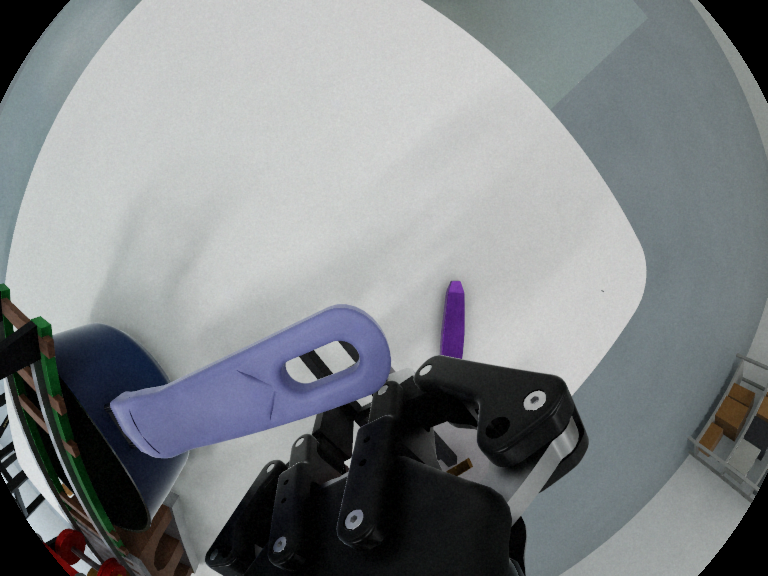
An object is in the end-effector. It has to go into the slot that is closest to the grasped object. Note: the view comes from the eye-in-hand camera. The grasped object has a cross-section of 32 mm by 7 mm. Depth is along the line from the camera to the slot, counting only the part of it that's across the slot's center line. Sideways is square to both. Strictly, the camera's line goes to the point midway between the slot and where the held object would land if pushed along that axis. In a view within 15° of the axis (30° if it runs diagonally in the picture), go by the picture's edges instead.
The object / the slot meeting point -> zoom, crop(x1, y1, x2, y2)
crop(280, 330, 480, 530)
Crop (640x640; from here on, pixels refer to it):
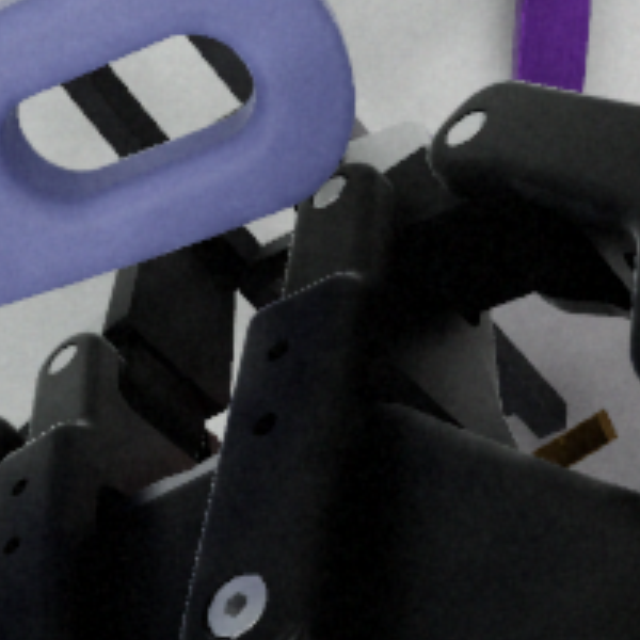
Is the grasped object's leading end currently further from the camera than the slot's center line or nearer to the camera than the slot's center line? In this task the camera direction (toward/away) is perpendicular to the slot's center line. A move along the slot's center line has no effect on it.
further
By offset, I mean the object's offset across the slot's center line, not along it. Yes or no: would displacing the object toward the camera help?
Yes
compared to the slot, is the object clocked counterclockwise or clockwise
clockwise
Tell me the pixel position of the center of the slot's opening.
(529,472)
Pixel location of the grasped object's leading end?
(495,443)
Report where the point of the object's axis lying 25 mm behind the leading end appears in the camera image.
(421,367)
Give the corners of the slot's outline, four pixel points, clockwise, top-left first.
(454,498), (596,414), (608,441), (461,526)
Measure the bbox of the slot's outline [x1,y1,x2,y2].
[454, 414, 608, 526]
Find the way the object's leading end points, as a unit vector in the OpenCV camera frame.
[0.60, 0.79, 0.08]
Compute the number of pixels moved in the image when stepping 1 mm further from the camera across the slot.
3.6
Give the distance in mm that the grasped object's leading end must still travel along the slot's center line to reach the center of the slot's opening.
5.8 mm
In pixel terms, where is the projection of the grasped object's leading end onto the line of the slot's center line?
(513,458)
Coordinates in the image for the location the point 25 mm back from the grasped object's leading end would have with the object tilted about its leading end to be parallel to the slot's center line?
(422,375)
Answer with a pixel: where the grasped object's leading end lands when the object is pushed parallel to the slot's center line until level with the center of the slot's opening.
(510,457)
